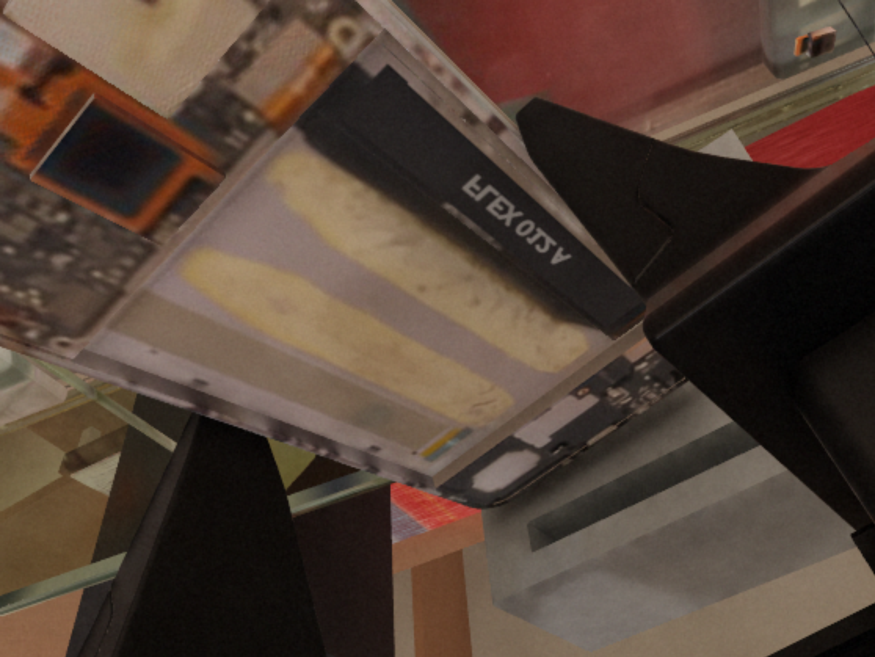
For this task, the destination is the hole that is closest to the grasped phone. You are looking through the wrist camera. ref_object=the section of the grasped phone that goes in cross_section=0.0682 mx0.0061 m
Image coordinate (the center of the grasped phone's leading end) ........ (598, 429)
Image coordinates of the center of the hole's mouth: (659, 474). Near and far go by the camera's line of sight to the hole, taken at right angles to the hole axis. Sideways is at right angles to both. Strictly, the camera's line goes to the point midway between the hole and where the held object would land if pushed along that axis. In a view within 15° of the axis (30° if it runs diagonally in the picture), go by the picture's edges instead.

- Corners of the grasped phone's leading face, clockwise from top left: (495, 487), (706, 340), (719, 361), (502, 508)
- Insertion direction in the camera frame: [0.59, 0.49, 0.65]
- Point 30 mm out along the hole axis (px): (589, 412)
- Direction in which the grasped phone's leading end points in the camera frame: [0.61, 0.34, 0.72]
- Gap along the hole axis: 8 mm
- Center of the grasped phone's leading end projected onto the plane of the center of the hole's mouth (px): (616, 444)

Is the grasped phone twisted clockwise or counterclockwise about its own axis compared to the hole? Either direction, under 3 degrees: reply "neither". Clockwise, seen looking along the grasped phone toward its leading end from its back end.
Counterclockwise

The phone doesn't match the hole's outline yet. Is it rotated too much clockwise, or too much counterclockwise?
It's rotated too much counterclockwise.

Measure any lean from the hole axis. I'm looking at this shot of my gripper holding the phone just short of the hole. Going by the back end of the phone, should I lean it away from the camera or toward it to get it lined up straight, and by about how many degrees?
Away from the camera, 6°

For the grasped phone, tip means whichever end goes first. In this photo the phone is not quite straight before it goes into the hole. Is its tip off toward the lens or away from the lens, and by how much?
Away from the lens, 6°

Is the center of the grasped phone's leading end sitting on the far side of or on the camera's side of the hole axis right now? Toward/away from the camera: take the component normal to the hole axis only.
Far side

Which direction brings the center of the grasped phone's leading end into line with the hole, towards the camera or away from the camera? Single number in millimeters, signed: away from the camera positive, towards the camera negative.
-14

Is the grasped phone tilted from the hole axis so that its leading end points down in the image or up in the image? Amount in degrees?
7 degrees up

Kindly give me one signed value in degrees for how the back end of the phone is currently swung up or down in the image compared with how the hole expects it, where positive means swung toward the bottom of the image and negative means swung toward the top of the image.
+7°
